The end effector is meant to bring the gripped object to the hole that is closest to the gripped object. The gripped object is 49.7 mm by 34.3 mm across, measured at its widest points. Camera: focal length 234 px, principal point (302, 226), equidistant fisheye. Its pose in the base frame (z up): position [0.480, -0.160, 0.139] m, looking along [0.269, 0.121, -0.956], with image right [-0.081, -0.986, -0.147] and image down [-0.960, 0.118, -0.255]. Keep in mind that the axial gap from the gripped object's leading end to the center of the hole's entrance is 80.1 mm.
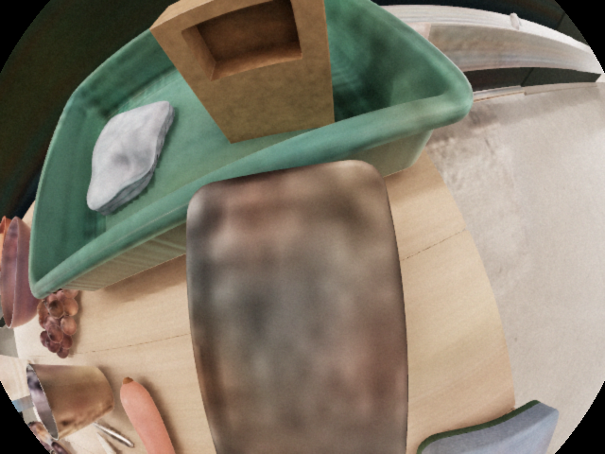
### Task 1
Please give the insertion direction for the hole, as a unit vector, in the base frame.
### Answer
[1.00, 0.00, 0.00]
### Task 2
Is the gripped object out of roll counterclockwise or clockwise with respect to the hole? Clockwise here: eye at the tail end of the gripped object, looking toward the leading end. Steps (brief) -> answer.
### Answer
Across its leading end, its midline runs from (222, 203) to (359, 183)
Matched to the hole, that would run from (223, 204) to (360, 182)
So it's rolled about 2° clockwise
Answer: clockwise
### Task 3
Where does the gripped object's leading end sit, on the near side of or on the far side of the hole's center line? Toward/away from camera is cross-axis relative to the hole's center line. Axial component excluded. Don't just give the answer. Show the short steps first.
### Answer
Leading end at (288, 193), hole at (243, 41)
Gap along the axis ≈ 80.1 mm
Pushed straight in, it lands at (280, 49)
Its miss has a component of 7.5 px to the far side
Scale that way ≈ 1.63 px/mm
Offset = 7.5 / 1.63 = 4.6 mm
Answer: far side
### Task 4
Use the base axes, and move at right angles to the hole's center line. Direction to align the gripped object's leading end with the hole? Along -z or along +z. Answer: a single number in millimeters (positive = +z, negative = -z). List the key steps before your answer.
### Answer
Move right ≈ -18.5 mm, along [0.00, -0.95, -0.31]
Move to the far side ≈ -4.6 mm, along [0.00, 0.31, -0.95]
z: -18.5 × -0.31 + -4.6 × -0.95 = 10.1 mm
Answer: 10.1
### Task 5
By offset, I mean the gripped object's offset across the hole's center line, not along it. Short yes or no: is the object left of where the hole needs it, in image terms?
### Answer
No
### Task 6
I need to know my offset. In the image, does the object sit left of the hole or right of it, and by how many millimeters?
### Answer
Right of it, 18.5 mm
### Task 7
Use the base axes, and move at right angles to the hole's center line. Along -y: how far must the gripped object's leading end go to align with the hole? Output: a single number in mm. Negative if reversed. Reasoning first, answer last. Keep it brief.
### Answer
Move right ≈ -18.5 mm, along [0.00, -0.95, -0.31]
Move to the far side ≈ -4.6 mm, along [0.00, 0.31, -0.95]
y: -18.5 × -0.95 + -4.6 × 0.31 = 16.1 mm
Answer: -16.1
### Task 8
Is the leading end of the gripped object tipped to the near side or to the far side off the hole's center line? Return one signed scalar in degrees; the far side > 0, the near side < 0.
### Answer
0
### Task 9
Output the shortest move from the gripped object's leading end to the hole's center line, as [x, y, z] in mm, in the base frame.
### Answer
[0.0, 16.1, 10.1]
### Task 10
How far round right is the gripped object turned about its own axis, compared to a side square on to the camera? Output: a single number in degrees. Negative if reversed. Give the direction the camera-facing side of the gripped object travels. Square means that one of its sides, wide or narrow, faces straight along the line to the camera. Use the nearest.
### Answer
-8
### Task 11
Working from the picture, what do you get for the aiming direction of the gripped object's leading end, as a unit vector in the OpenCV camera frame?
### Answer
[-0.10, -0.96, 0.26]
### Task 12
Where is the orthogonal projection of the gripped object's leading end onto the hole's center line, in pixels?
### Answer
(225, 187)
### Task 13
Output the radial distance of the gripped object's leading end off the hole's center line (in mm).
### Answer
19.0 mm
